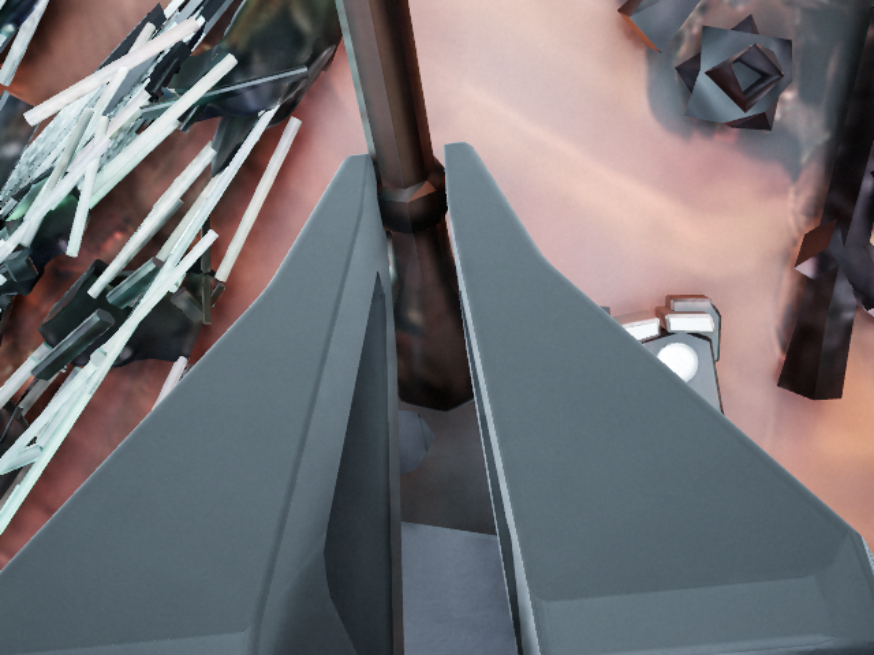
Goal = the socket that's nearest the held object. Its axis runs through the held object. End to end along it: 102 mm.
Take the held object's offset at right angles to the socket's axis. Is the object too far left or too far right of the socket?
right
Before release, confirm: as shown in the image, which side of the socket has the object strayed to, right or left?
Right
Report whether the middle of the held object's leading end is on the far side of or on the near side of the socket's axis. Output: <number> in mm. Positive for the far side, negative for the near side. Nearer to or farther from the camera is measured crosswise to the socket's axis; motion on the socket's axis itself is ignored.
2.3
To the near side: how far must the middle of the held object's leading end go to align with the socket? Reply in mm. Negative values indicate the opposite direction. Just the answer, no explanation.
2.3
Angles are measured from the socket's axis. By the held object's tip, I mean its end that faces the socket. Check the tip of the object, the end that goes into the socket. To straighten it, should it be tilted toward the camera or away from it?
Toward the camera
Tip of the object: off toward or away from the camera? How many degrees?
Away, 16°
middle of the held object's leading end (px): (445,381)
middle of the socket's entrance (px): (370,445)
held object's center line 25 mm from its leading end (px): (422,263)
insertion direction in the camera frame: [0.16, 0.85, 0.50]
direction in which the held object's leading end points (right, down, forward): [0.13, 0.68, 0.72]
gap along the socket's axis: 7.2 mm
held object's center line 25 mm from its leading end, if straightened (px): (417,236)
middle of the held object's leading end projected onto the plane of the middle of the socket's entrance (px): (452,418)
